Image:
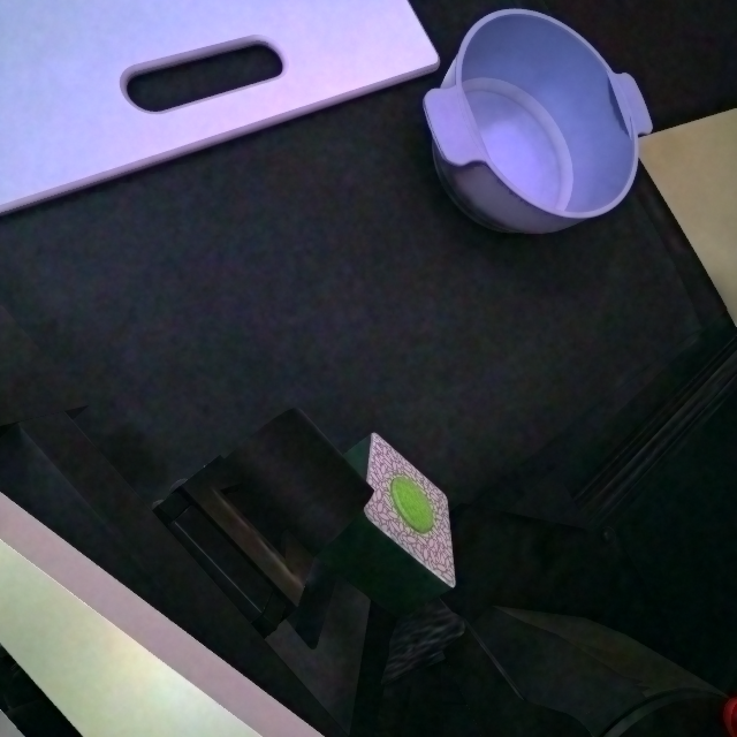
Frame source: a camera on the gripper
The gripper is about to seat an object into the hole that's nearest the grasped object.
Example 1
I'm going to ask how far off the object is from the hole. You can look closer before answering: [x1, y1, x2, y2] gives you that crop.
[30, 300, 460, 730]
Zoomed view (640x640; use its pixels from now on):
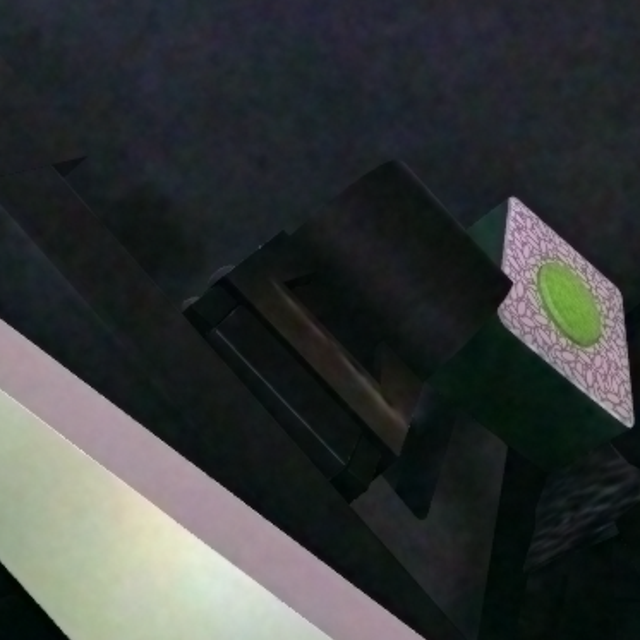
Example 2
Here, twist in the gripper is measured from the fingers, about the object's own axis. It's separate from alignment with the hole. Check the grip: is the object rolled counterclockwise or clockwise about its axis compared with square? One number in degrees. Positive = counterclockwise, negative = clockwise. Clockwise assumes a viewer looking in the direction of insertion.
16
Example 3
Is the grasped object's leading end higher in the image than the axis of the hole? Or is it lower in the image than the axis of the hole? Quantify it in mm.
5.6 mm lower
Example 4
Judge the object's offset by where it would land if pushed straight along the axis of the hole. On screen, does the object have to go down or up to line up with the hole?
Up
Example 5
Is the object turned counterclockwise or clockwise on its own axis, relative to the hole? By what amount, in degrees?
14° counterclockwise
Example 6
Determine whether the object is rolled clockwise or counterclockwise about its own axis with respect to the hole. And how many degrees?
14° counterclockwise
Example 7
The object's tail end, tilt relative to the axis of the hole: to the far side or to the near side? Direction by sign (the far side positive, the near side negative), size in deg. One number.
-11
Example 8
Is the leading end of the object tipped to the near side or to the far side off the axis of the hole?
far side
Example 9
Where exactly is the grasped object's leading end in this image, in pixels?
[494, 352]
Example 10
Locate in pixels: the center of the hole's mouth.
[390, 384]
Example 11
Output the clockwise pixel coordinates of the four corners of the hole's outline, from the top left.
[362, 269], [461, 397], [424, 529], [294, 365]
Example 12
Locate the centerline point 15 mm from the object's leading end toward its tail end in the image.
[546, 318]
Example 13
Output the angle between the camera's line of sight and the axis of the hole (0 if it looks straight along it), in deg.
59
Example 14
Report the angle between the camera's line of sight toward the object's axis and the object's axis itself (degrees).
56
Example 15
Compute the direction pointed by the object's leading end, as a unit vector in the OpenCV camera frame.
[-0.71, 0.60, 0.37]
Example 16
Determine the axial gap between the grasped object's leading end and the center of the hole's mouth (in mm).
25.0
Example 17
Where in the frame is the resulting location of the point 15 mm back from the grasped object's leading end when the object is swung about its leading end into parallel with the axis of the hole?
[552, 317]
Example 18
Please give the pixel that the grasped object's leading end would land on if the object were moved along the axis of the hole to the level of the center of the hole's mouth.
[402, 407]
